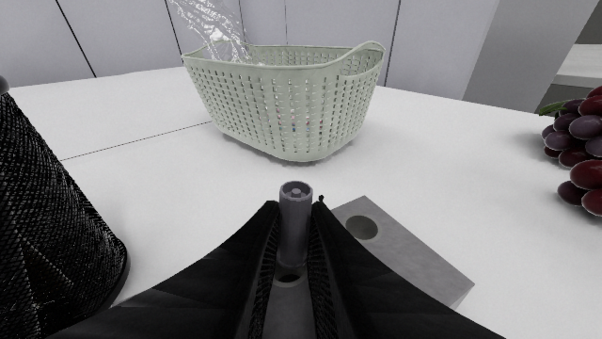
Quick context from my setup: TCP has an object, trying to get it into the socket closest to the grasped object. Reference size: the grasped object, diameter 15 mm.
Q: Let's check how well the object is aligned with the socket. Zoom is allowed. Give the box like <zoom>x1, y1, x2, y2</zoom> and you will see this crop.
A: <zoom>200, 180, 350, 330</zoom>
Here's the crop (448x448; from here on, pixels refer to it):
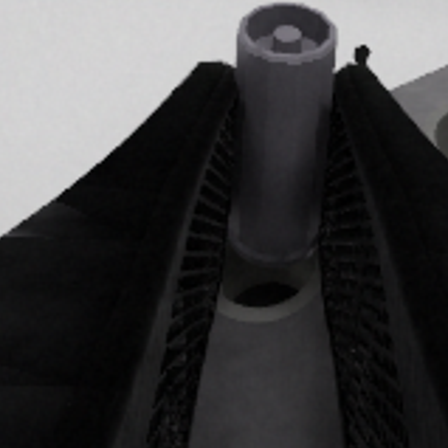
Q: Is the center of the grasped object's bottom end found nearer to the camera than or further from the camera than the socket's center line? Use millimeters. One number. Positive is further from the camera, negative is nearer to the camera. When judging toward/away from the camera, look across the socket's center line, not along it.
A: +3.0
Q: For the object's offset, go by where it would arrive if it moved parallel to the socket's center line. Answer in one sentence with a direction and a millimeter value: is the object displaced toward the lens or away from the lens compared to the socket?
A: It is displaced 3.0 mm away from the lens.
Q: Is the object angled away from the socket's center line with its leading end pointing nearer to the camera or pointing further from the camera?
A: Nearer
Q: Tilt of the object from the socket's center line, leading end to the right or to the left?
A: Left
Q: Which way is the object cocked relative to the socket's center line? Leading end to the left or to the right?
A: Left
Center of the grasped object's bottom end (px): x=274, y=224
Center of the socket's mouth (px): x=261, y=252
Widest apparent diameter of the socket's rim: 113 px
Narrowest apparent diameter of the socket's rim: 101 px
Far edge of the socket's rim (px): x=257, y=205
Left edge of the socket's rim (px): x=205, y=259
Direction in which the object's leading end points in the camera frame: [-0.06, 0.86, 0.50]
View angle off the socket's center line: 33.2 degrees
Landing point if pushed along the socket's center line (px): x=275, y=233
